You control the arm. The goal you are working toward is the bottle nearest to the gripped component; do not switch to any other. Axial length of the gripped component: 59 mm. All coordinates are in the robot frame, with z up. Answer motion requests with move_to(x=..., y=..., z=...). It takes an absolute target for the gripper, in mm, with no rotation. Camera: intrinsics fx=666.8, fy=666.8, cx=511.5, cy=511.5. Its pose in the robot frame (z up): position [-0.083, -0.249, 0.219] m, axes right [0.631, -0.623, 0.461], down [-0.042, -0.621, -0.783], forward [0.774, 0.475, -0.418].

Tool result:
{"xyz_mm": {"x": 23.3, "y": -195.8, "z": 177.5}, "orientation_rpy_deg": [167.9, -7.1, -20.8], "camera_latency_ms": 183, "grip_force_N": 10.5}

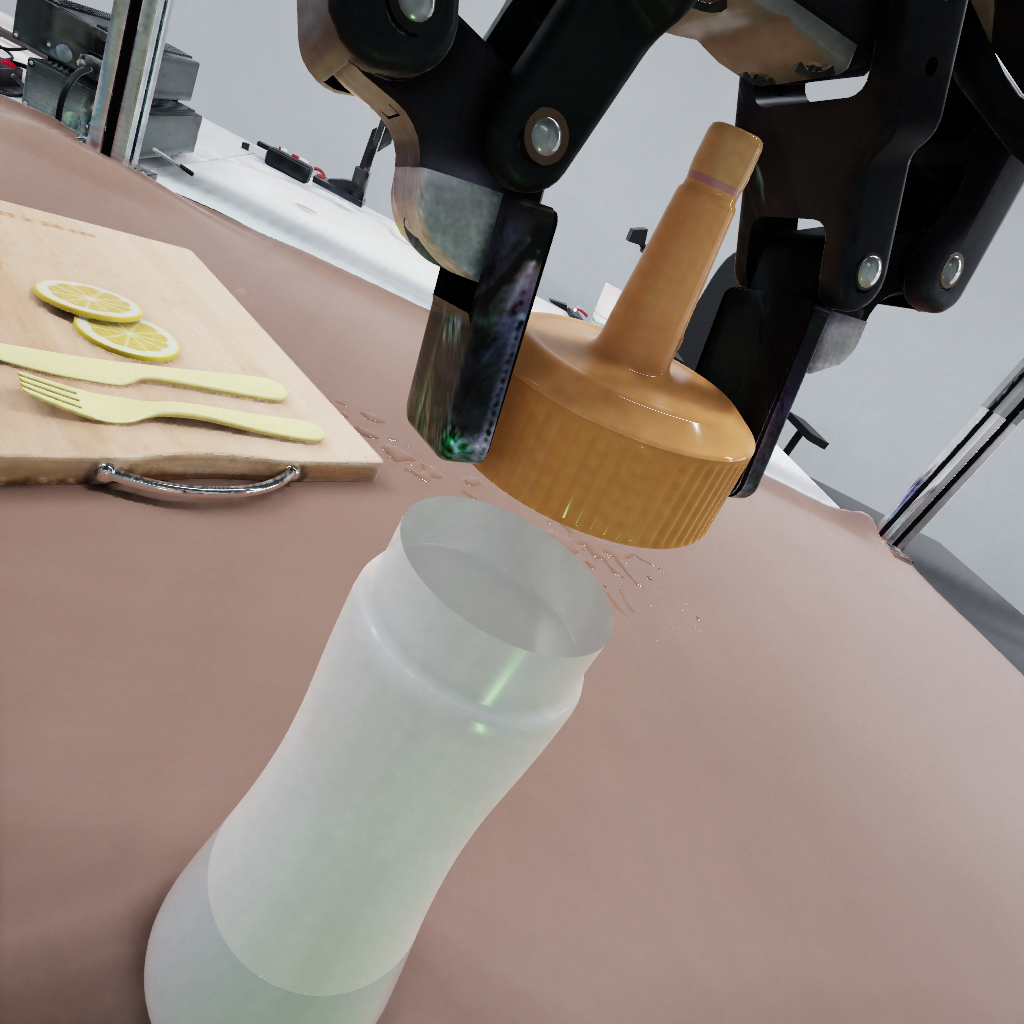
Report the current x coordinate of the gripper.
23.3 mm
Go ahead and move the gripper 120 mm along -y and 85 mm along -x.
move_to(x=-61.7, y=-315.8, z=177.5)
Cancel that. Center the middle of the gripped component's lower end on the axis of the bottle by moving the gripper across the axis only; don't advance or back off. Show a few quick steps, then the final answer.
Now at {"x": 23.3, "y": -195.8, "z": 177.5}
Move by {"x": -5.7, "y": -2.2, "z": 0.0}
x: 23.3 - 5.7 = 17.6
y: -195.8 - 2.2 = -198.0
z: 177.5 + 0.0 = 177.5
Answer: move_to(x=17.6, y=-198.0, z=177.5)
